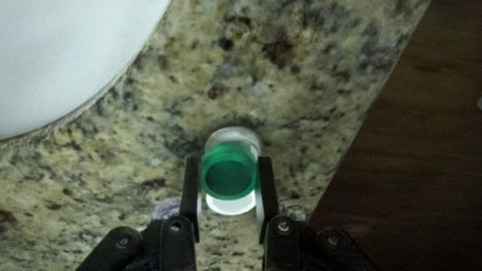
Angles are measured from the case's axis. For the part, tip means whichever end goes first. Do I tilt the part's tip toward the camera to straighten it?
Yes.

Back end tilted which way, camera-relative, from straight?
Toward the camera.

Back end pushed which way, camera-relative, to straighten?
Away from the camera.

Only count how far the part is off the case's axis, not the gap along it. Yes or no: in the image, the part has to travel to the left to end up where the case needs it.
No
